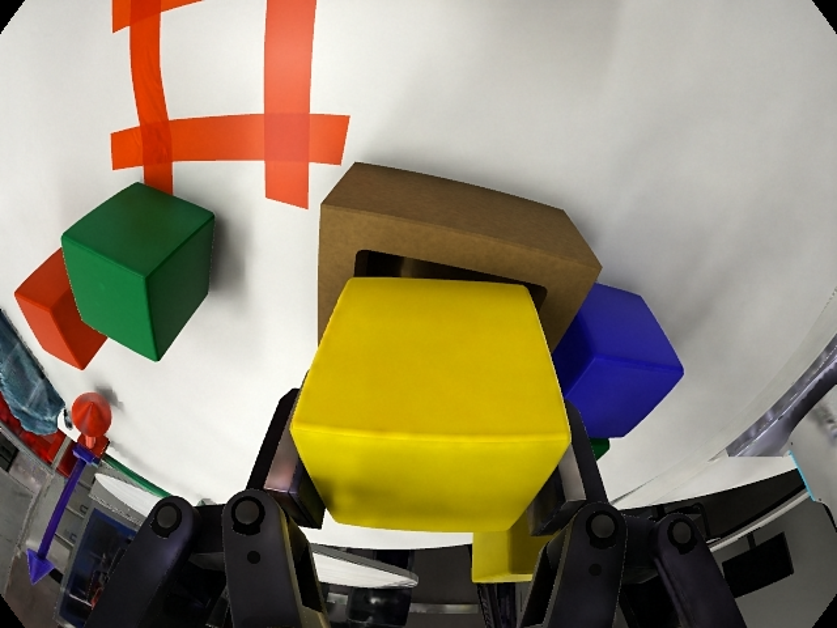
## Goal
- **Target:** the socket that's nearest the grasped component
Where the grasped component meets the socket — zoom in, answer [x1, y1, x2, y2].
[260, 150, 650, 540]
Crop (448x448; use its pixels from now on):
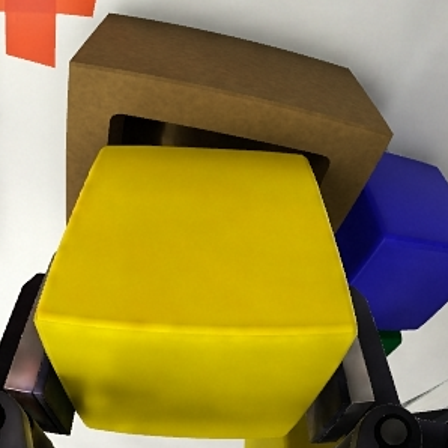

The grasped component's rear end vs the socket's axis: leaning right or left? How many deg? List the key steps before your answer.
Leading end at [200, 225]
50 mm back along its center line: [197, 402]
If it were straight, that would be at [191, 408]
The difference has a component of 5.3 px right
At about 5.3 px/mm, that's 5.3 / 5.3 = 1.0 mm
Its rear end leans asin(1.0 / 50) = 1° that way, so its leading end points left
=> 1° right

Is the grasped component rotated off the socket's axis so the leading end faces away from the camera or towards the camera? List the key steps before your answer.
If it were straight, the grasped component would be seen about 46° from end-on
It's seen about 42° from end-on
Its rear end leans 46 - 42 = 4° towards the camera, so its leading end points away from the camera
=> away

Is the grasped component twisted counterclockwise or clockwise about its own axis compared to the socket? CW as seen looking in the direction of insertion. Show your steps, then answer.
Across its leading end, its midline runs from [108, 220] to [290, 228]
Matched to the socket, that would run from [108, 208] to [286, 239]
So it's rolled about 10° counterclockwise
=> counterclockwise

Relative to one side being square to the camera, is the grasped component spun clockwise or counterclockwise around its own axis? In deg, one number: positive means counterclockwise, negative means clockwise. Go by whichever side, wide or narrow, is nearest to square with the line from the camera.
-3
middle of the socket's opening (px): [202, 216]
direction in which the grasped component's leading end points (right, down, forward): [0.04, -0.60, 0.80]
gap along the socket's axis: 2.7 mm
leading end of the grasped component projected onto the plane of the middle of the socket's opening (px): [200, 218]
